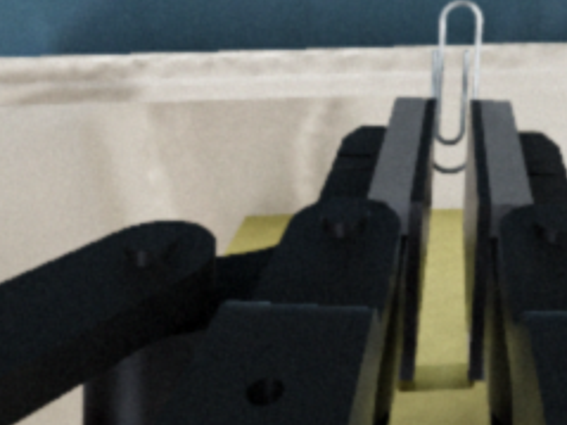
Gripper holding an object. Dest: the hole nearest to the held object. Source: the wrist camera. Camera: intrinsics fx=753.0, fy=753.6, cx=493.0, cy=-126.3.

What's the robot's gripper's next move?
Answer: Tilt the object's back end 4 deg left and 7 deg away from the camera, pivoting on its leading end. Twist it 5 deg clockwise, as seen from its back end. Move the object 3 mm left. Then slide it straight in.
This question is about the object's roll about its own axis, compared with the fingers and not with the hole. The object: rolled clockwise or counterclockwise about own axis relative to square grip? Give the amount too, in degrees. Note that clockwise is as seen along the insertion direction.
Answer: Counterclockwise, 6 deg
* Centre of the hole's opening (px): [435, 377]
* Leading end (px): [449, 173]
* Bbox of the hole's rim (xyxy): [394, 362, 476, 392]
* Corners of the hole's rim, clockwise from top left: [396, 366], [474, 362], [476, 388], [394, 392]
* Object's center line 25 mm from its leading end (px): [458, 29]
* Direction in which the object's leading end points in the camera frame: [-0.06, 0.99, 0.13]
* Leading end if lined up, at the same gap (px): [434, 173]
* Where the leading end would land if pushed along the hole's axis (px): [450, 378]
